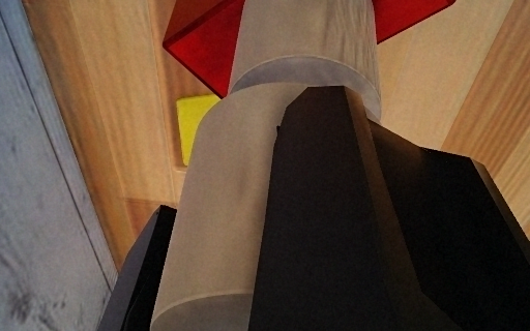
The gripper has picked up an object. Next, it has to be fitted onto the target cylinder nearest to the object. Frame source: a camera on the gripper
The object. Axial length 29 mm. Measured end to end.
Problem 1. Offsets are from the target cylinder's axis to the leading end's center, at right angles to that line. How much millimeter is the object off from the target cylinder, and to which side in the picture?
2 mm to the left
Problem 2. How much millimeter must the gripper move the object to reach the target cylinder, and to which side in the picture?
2 mm to the right
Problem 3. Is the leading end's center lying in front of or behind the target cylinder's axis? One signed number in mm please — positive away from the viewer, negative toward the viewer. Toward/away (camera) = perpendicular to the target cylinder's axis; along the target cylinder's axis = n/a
-10
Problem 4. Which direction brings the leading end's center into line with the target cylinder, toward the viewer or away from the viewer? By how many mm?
away, 10 mm
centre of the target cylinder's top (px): (302, 118)
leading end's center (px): (290, 153)
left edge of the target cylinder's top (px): (224, 114)
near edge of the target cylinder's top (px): (306, 56)
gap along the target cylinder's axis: 17 mm
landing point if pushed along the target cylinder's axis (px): (295, 76)
